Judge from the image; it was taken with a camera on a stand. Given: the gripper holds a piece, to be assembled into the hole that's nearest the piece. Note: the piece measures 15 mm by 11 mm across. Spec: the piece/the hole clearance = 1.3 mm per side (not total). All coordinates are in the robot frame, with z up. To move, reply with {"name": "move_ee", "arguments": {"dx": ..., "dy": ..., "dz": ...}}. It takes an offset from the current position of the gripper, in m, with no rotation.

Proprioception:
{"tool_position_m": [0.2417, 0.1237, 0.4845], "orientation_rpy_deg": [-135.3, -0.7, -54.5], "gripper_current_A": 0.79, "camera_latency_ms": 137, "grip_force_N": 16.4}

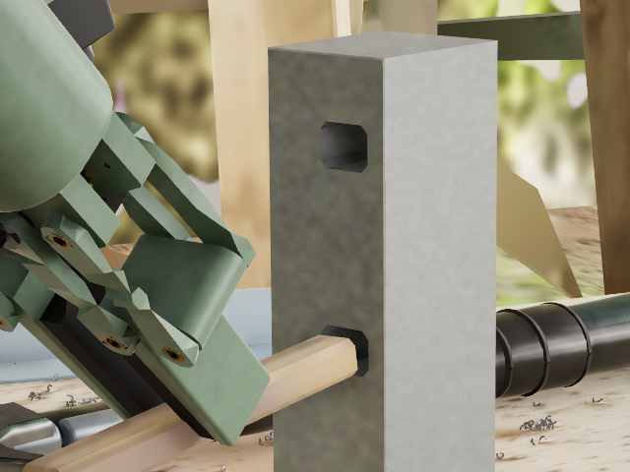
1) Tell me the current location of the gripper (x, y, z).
[0.2417, 0.1237, 0.4845]
